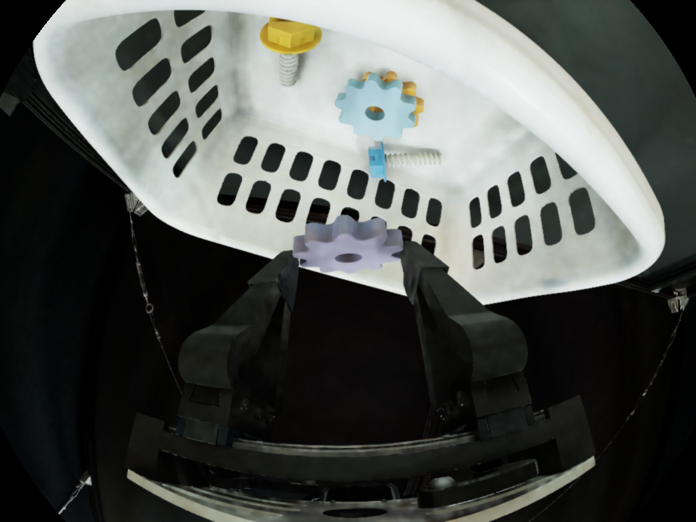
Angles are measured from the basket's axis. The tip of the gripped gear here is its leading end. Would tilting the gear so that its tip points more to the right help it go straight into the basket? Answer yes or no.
yes

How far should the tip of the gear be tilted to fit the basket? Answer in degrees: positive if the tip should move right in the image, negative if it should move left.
+15°

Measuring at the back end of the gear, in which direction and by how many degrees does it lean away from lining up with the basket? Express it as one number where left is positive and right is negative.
-15°

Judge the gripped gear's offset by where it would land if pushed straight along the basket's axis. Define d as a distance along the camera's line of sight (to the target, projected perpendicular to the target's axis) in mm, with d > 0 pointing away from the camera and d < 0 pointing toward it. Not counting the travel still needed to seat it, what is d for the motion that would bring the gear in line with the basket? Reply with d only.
-10.9

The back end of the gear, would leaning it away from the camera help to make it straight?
Yes

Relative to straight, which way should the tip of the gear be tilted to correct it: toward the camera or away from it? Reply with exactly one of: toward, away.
toward

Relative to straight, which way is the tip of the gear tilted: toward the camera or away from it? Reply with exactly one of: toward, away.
away
